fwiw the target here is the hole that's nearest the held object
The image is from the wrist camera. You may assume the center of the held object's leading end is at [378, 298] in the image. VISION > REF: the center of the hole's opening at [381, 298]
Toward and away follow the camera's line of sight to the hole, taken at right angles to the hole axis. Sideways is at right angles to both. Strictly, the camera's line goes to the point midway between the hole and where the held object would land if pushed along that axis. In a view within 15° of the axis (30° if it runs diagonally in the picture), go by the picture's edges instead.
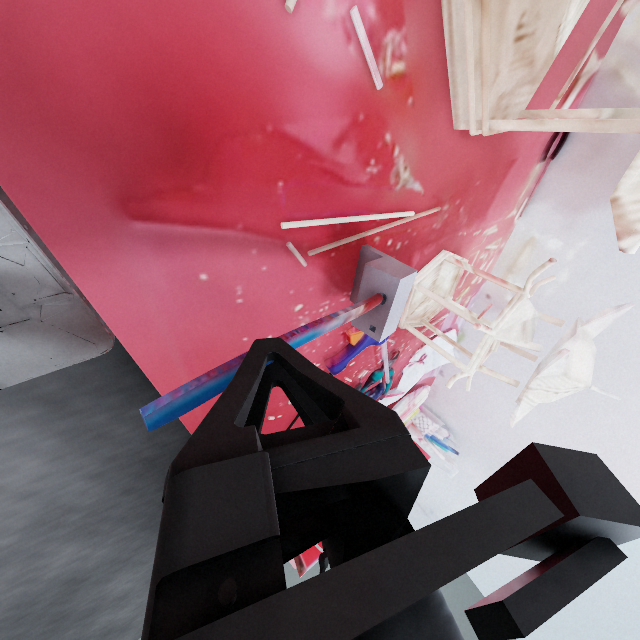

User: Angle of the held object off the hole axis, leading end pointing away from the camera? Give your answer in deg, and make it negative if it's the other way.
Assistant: 5

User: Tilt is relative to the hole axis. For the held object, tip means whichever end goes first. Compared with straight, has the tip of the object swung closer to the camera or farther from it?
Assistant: farther

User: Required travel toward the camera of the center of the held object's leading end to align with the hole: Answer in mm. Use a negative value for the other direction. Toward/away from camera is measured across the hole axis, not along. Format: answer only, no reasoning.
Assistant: 2.6

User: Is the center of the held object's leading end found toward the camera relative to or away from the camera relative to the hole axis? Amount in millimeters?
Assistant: away, 2.6 mm
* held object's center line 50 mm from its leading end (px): [346, 315]
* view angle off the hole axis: 37°
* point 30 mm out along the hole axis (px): [361, 309]
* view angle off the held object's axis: 33°
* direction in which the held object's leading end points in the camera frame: [0.66, -0.32, 0.68]
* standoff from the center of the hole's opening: 0.2 mm
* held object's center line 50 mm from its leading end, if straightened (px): [343, 317]
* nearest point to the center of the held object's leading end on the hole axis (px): [381, 298]
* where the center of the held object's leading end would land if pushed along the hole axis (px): [378, 298]
